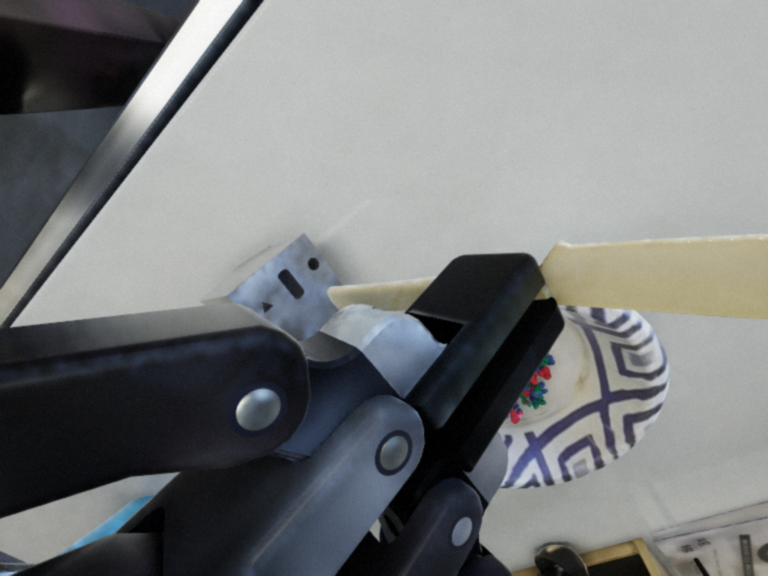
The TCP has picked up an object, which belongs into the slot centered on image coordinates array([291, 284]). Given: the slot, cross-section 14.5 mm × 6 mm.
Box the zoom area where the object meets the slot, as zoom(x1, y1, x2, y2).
zoom(210, 210, 410, 410)
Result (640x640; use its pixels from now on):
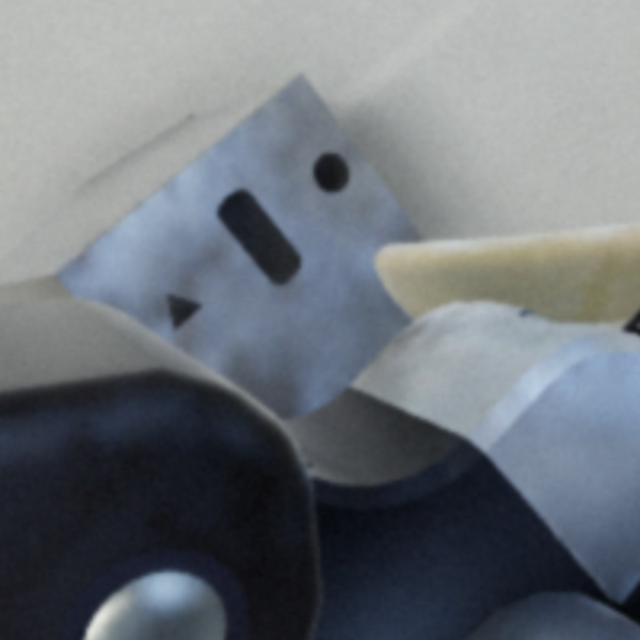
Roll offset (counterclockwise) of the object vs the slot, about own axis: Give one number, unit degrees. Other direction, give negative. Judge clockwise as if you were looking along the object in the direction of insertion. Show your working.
Across its leading end, its midline runs from (372, 257) to (418, 318)
Matched to the slot, that would run from (372, 257) to (418, 318)
So it's rolled about 0°
Answer: 0
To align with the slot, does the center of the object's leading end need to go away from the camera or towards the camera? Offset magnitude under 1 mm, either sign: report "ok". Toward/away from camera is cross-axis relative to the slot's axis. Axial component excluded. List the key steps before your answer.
Leading end at (395, 288), slot at (260, 237)
Gap along the axis ≈ 25.7 mm
Pushed straight in, it lands at (294, 297)
Its miss has a component of 25.2 px away from the camera
Scale that way ≈ 6.57 px/mm
Offset = 25.2 / 6.57 = 3.8 mm
Answer: Towards
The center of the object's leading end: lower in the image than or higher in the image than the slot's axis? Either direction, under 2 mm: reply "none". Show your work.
Leading end at (395, 288), slot at (260, 237)
Gap along the axis ≈ 25.7 mm
Pushed straight in, it lands at (294, 297)
Its miss has a component of 64.3 px down in the image
Scale that way ≈ 7.16 px/mm
Offset = 64.3 / 7.16 = 9.0 mm
Answer: Lower
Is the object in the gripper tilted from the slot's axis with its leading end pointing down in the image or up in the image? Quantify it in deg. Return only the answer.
Up, 1°
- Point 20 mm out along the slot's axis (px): (334, 223)
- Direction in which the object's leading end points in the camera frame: [-0.66, 0.05, 0.75]
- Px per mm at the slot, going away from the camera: 6.7
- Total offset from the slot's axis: 9.8 mm
